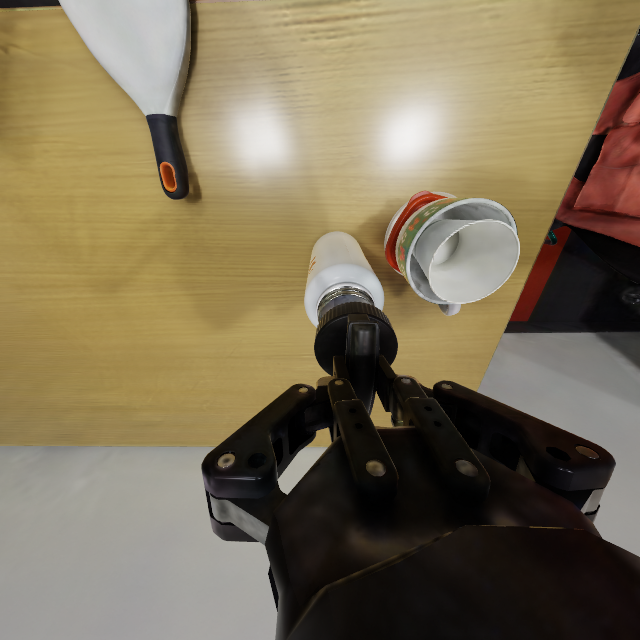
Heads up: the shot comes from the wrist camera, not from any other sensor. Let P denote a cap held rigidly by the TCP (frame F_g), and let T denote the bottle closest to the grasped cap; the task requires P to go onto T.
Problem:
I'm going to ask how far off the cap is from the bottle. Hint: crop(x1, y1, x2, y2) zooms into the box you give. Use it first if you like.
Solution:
crop(280, 250, 470, 440)
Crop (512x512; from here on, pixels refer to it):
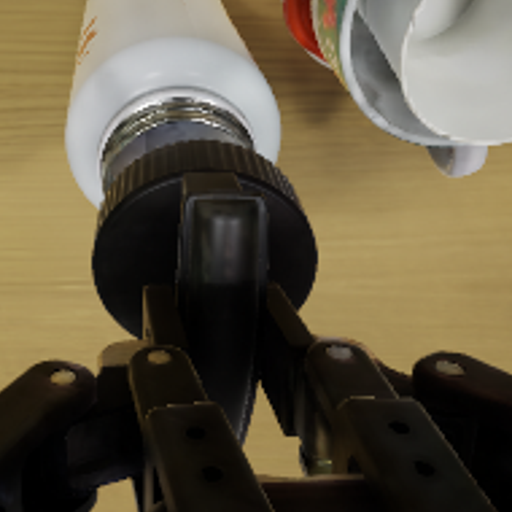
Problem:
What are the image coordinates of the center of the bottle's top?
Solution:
[181, 189]
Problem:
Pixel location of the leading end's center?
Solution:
[198, 231]
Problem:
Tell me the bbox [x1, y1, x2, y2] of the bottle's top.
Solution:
[102, 117, 259, 252]
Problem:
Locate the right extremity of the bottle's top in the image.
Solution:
[261, 175]
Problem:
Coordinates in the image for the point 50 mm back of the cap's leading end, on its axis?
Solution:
[212, 331]
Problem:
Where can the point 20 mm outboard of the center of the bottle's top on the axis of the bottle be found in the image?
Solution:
[186, 218]
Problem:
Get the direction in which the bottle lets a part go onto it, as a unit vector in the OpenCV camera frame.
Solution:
[0.02, -0.50, 0.86]
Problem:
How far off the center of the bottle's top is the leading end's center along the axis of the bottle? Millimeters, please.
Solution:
28.6 mm
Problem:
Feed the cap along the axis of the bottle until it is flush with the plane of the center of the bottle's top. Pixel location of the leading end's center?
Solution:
[189, 188]
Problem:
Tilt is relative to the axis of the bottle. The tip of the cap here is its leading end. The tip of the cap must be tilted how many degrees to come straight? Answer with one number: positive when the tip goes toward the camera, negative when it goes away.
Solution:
+3°
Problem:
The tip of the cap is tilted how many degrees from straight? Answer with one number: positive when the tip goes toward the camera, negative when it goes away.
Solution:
-3°
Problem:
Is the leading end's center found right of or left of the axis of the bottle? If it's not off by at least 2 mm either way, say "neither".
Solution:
right
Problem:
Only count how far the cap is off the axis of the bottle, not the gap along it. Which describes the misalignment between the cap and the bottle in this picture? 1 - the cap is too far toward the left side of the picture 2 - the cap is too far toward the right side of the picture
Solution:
2
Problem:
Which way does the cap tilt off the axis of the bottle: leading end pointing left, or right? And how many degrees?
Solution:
right, 1°
